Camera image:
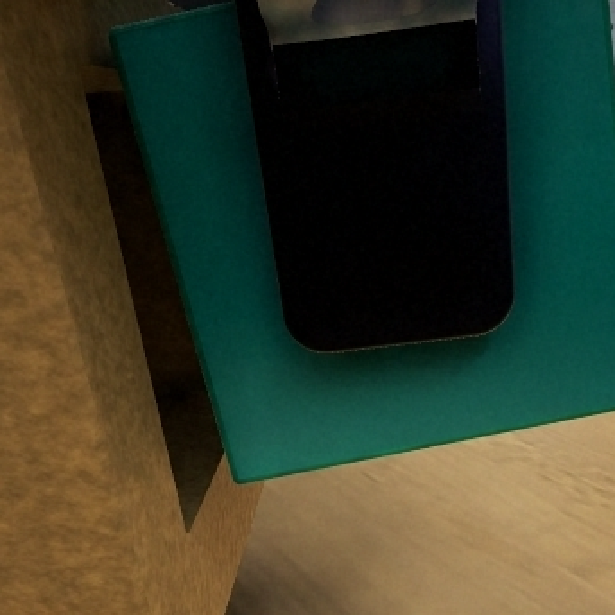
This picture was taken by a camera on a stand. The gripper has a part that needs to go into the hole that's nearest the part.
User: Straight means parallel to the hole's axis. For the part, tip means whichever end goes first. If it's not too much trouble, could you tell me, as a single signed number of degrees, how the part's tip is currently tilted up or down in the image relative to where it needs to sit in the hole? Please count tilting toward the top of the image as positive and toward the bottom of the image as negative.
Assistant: -6°

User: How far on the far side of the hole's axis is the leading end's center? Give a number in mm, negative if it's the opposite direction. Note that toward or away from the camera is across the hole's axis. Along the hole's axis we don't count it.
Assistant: -0.2

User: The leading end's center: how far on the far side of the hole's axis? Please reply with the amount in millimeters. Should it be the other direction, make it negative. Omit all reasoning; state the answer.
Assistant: -0.2

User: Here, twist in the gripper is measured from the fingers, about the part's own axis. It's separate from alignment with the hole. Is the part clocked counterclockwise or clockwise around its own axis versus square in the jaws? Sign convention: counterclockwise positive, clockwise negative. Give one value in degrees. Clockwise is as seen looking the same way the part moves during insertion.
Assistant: -2

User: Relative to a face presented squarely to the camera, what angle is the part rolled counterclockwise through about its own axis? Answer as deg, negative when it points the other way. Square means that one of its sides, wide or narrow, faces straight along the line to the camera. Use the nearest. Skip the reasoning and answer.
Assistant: +2
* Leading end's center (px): (218, 260)
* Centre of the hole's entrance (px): (194, 279)
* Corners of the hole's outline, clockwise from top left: (76, 59), (199, 83), (252, 390), (187, 536)
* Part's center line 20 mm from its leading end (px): (373, 228)
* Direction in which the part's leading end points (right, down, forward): [-0.98, 0.19, 0.04]
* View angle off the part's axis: 78°
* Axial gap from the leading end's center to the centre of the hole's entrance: 3.5 mm
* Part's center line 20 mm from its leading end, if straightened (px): (375, 245)
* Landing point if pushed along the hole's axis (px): (191, 262)
